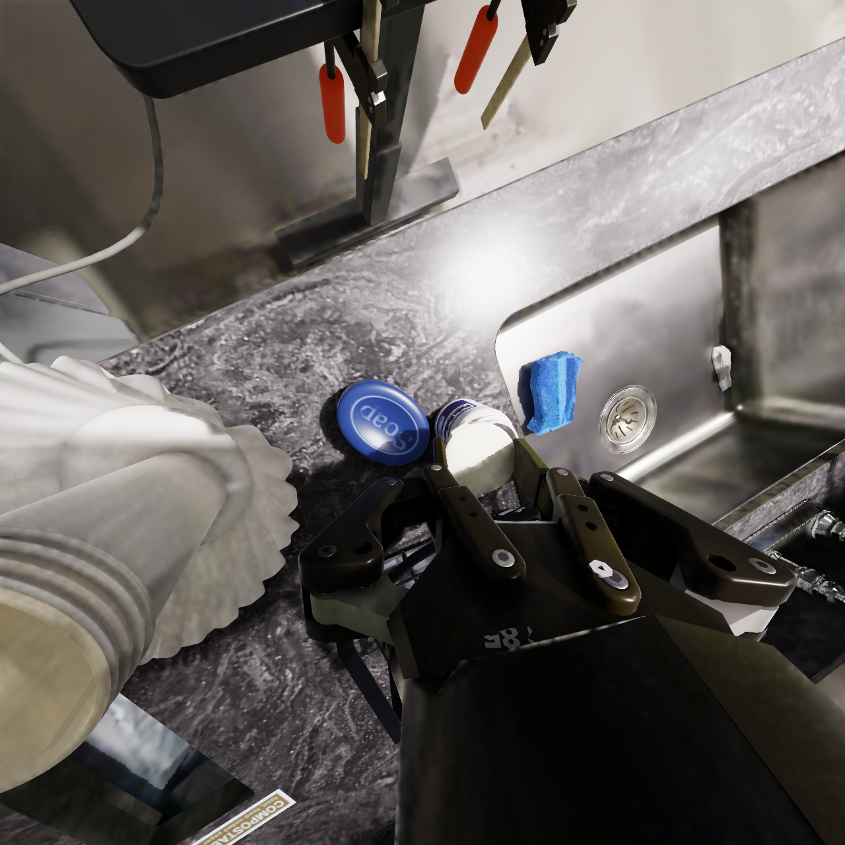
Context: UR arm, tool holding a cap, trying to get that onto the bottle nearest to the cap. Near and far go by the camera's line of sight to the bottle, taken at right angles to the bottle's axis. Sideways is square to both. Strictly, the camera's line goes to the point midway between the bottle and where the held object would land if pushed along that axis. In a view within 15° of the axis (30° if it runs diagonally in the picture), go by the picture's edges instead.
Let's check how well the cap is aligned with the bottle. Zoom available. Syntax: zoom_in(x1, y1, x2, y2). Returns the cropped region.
zoom_in(360, 330, 550, 520)
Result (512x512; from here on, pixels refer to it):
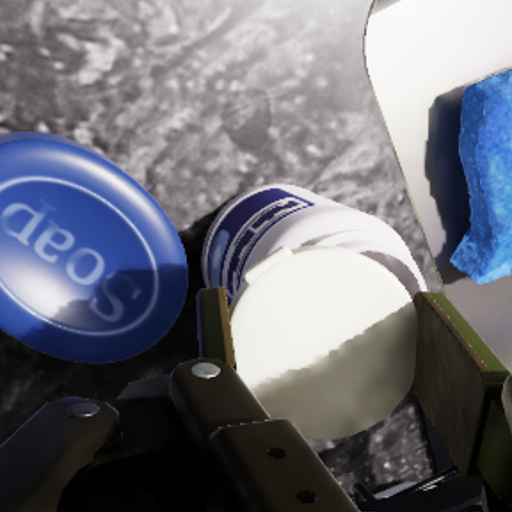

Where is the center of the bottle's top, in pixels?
[361, 317]

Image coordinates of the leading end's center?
[317, 338]

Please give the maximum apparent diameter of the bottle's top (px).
150

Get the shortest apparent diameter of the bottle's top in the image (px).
128

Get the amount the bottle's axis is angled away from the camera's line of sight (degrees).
34

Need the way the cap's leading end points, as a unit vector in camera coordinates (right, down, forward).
[0.00, -0.15, 0.99]

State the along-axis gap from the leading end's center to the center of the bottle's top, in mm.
11

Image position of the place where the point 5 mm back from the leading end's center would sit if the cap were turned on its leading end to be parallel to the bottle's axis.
[326, 345]

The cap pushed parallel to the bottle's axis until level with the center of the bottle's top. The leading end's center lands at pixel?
[297, 322]

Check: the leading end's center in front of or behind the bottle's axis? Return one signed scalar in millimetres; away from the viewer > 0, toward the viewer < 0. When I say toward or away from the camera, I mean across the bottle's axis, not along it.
-14

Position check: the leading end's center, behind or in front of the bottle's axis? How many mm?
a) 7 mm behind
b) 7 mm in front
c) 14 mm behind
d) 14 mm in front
d

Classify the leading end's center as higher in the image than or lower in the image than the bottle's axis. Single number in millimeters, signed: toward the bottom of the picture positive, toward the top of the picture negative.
10

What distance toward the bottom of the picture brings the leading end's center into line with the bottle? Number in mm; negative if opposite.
-10

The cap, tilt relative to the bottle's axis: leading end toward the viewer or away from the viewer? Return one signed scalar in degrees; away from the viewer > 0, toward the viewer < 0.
14
